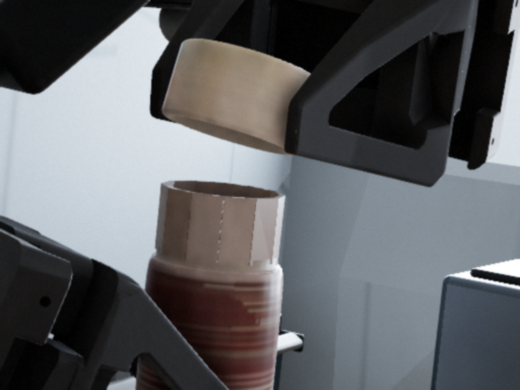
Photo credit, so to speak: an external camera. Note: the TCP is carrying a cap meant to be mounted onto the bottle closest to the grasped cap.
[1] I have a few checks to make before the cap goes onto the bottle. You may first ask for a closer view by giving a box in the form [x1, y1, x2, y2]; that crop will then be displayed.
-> [120, 0, 360, 240]
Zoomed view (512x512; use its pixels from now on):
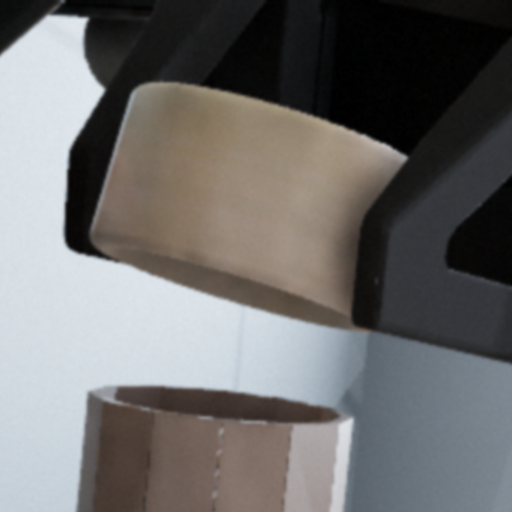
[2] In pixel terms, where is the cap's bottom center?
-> [234, 290]
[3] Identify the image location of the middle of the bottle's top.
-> [220, 403]
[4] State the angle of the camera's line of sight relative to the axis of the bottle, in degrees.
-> 83
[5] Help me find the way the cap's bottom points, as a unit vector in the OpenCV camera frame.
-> [-0.29, 0.96, -0.05]
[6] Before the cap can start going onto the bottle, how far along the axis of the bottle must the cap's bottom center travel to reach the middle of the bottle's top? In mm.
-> 14.7 mm
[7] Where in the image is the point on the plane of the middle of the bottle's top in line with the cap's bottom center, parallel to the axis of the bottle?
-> [223, 403]
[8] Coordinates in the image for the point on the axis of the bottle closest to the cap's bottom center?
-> [231, 290]
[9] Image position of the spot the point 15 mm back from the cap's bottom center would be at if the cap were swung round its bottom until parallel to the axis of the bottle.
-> [244, 174]
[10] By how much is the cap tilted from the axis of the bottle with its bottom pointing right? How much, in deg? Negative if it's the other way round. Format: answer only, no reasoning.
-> -12
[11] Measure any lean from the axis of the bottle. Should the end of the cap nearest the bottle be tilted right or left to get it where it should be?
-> right
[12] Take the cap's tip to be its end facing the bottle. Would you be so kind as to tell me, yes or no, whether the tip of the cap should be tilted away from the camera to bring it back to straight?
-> Yes
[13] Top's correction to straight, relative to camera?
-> 9° toward the camera.
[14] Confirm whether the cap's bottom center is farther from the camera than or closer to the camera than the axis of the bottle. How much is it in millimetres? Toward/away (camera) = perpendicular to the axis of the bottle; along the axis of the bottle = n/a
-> Hard to tell from this view: somewhere between 8.0 mm closer and 3.0 mm farther. A closer look or another angle would help.
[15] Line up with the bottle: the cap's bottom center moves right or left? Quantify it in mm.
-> 0.4 mm left
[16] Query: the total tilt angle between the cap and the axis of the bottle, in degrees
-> 15
